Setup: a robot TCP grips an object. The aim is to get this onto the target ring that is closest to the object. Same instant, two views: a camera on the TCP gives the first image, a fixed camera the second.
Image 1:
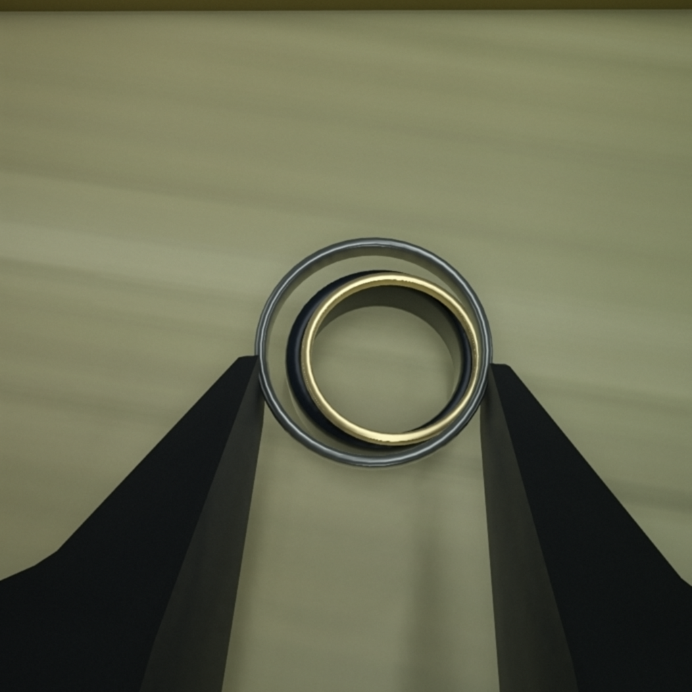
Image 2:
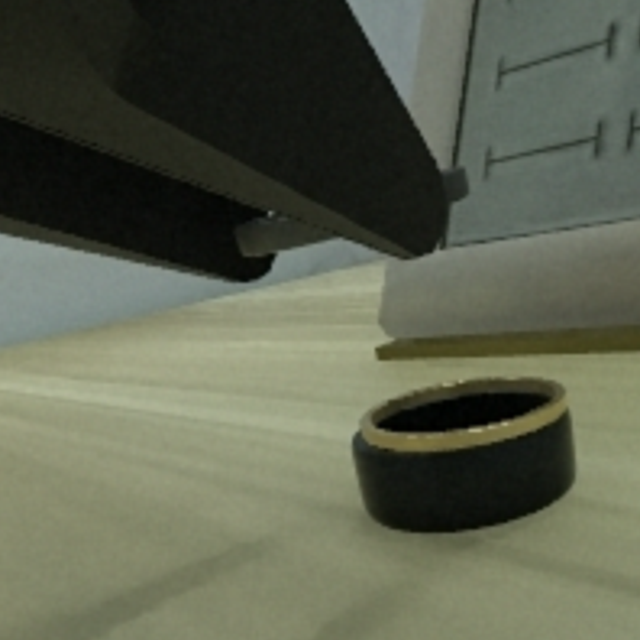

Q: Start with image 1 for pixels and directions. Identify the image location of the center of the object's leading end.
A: [372, 354]
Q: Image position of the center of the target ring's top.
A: [392, 352]
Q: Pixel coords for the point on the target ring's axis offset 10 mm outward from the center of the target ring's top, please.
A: [397, 318]
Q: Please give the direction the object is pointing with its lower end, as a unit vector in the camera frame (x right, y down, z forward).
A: [0.03, 0.27, 0.96]
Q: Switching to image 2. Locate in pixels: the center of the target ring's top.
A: [461, 401]
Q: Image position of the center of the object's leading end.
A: [357, 224]
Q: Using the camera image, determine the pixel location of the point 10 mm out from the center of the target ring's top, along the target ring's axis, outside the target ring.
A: [445, 302]
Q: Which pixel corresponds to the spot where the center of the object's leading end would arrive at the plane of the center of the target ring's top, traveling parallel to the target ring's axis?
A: [396, 422]
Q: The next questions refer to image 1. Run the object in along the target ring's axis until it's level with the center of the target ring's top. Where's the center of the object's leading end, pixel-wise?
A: [368, 411]
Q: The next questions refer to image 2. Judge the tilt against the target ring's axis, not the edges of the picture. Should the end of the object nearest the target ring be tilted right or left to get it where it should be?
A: left
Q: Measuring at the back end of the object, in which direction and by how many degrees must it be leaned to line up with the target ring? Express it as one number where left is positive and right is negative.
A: -5°
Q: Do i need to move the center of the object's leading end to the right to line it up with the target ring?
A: Yes
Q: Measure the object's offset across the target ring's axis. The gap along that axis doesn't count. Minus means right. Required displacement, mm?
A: -6.8 mm
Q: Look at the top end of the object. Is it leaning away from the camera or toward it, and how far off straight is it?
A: Toward the camera, 3 degrees
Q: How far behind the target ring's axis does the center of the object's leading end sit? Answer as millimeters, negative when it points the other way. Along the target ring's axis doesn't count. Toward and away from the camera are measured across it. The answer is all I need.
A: -3.7
